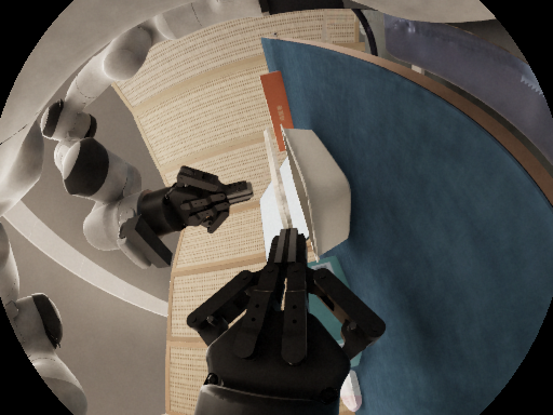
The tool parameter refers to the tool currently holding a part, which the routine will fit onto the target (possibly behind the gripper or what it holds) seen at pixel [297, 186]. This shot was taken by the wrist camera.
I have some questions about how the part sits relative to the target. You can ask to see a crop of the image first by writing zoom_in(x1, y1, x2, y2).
zoom_in(140, 30, 410, 300)
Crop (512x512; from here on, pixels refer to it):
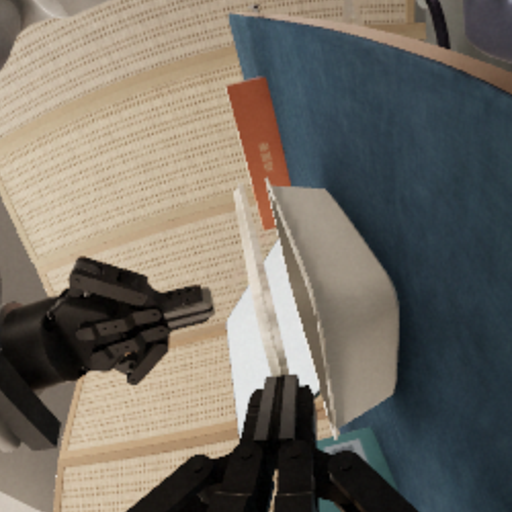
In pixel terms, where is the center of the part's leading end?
x=272, y=303
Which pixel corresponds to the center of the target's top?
x=298, y=296
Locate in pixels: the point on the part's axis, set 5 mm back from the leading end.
x=264, y=304
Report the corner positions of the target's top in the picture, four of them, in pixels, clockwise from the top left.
x=262, y=168, x=317, y=308, x=338, y=457, x=290, y=291
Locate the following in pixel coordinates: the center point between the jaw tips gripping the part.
x=284, y=399
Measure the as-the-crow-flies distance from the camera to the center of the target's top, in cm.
26.3 cm
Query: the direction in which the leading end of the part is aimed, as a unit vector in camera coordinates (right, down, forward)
[0.97, -0.23, -0.05]
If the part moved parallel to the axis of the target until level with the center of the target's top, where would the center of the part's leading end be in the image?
x=299, y=296
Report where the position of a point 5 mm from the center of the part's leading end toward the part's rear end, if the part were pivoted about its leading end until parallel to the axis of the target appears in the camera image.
x=264, y=305
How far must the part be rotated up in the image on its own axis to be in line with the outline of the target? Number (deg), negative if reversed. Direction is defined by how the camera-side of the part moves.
-0.9
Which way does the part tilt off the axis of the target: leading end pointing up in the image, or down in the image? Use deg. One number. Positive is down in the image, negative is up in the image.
0.8
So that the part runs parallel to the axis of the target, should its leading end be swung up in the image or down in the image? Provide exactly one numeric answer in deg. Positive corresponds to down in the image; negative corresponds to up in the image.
-0.8
